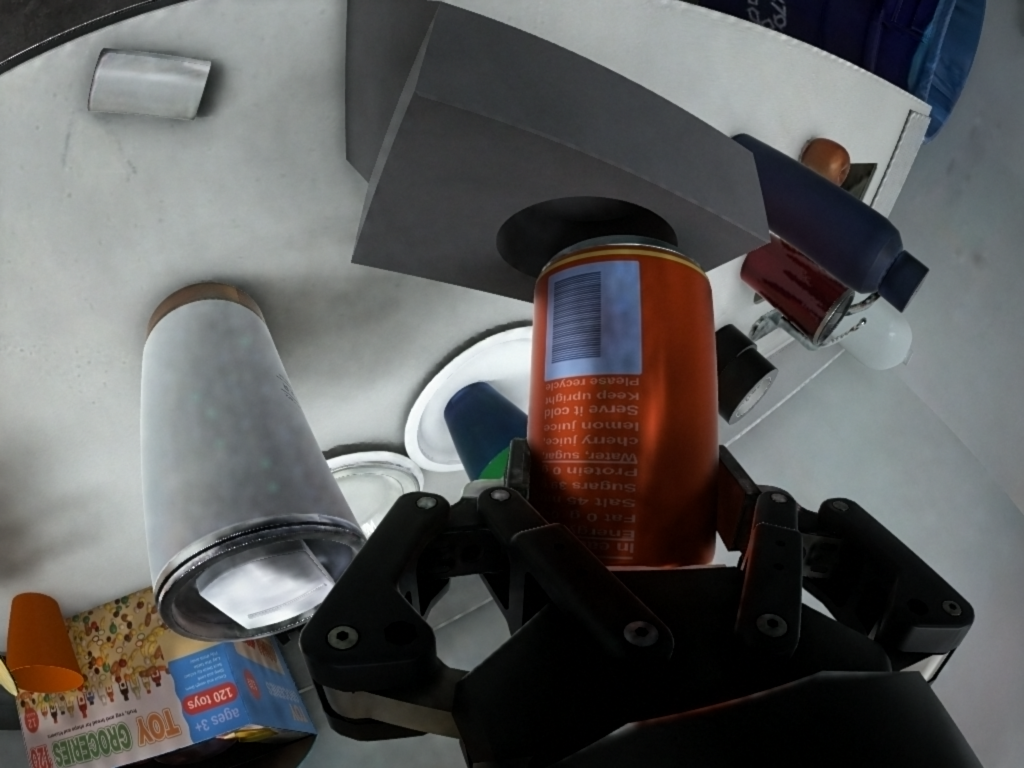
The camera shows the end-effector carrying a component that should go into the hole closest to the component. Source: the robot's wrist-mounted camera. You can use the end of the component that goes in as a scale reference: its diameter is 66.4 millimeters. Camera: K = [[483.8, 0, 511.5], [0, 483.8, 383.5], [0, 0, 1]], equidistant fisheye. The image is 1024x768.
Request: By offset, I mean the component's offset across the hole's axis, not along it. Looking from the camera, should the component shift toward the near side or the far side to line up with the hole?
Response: Near side
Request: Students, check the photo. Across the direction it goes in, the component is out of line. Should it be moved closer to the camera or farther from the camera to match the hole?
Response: Closer
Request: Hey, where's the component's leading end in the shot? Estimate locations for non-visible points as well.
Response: (622, 268)
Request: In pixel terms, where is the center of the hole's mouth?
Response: (586, 248)
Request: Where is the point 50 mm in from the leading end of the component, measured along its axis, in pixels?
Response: (622, 398)
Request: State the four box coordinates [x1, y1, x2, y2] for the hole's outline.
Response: [496, 196, 677, 285]
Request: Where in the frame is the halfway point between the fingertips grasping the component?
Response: (615, 459)
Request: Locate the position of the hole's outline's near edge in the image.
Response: (581, 196)
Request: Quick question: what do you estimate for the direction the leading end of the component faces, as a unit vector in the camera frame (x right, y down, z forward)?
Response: [0.07, -0.98, 0.21]
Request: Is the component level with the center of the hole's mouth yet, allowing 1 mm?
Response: No
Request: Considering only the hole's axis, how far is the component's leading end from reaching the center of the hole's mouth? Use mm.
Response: 4.9 mm
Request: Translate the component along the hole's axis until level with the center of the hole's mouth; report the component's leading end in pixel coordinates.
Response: (622, 257)
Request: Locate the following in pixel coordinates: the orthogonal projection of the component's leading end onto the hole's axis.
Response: (586, 259)
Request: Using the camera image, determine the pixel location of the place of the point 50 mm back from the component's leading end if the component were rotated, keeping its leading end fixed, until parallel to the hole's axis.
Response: (622, 398)
